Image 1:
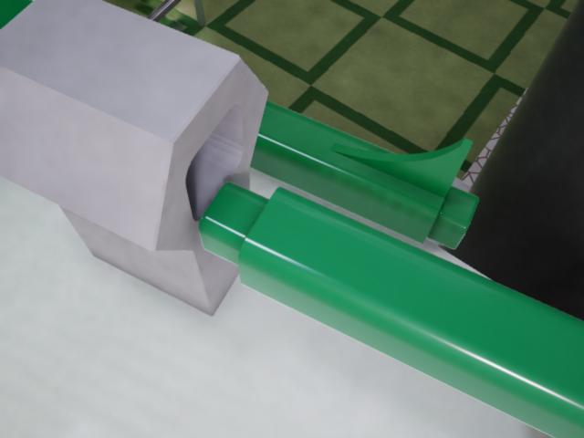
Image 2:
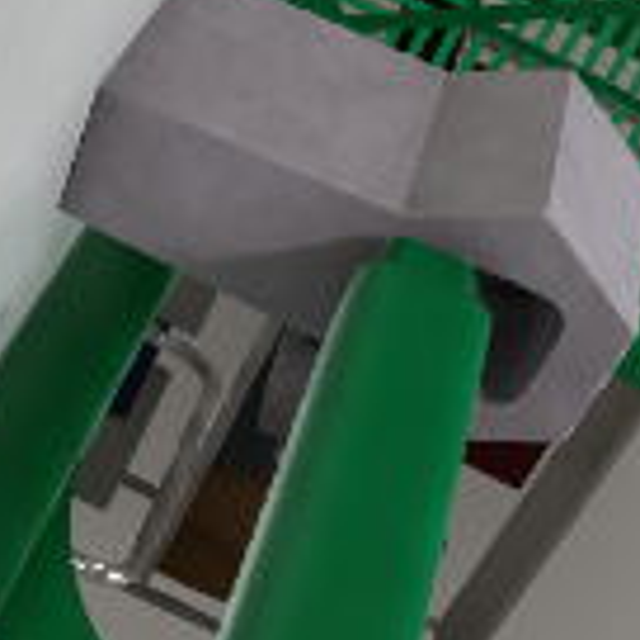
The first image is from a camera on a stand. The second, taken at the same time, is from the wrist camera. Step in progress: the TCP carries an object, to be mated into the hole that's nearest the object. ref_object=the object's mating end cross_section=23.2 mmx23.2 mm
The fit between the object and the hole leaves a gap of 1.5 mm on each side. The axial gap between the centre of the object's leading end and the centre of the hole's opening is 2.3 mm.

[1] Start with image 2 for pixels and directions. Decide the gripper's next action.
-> Shift the object 11 mm right and 10 mm away from the camera. Then guide it straight in.
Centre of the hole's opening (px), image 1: (217, 164)
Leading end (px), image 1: (215, 214)
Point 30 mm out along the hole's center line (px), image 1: (324, 212)
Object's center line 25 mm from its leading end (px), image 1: (298, 254)
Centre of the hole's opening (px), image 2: (475, 334)
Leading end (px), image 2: (421, 282)
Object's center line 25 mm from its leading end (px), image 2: (394, 374)
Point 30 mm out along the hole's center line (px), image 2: (448, 448)
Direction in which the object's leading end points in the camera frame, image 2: [0.22, -0.52, 0.82]
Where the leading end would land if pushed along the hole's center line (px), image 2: (423, 274)
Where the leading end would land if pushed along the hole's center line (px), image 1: (207, 211)
